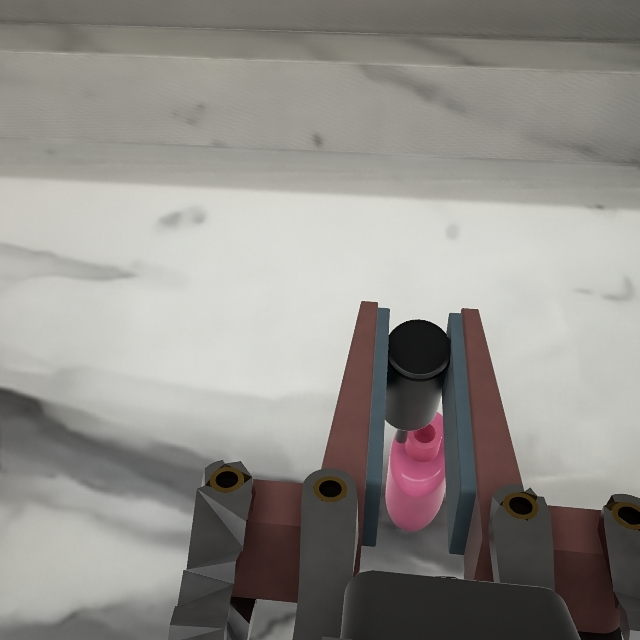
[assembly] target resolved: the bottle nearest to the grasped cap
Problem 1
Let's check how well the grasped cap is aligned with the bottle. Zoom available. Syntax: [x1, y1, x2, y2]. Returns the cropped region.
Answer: [360, 360, 470, 470]
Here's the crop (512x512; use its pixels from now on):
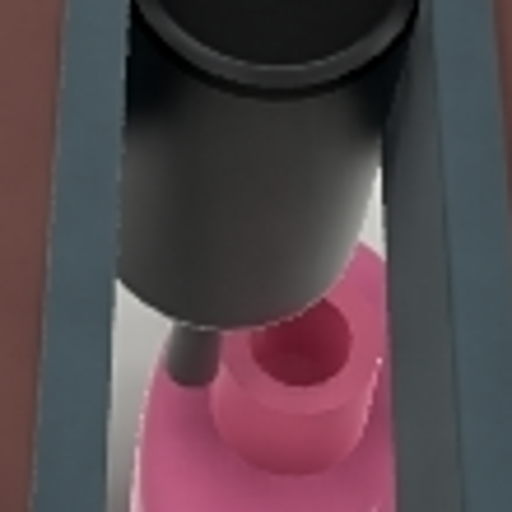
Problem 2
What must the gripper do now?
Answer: Tilt the grasped cap's rear end 7° to the far side, pivoting on its leading end. Move the grasped cap 7.1 mm right and 3.3 mm to the far side. Then push it straight in.
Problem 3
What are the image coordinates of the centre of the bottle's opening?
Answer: (299, 339)
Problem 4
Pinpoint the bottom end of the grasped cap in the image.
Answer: (192, 360)
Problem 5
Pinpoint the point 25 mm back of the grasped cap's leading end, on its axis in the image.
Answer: (215, 243)
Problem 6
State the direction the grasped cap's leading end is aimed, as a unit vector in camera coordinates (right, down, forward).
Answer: [0.04, 0.43, 0.90]
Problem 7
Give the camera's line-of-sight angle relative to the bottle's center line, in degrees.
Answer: 25
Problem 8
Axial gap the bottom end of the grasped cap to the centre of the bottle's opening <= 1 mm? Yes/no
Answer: yes
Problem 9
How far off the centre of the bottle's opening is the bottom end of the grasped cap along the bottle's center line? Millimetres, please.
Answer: 1.0 mm
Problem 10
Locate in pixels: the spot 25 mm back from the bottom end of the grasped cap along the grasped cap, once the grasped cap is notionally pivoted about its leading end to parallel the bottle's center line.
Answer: (209, 195)
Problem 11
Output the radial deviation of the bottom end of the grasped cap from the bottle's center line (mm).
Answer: 7.8
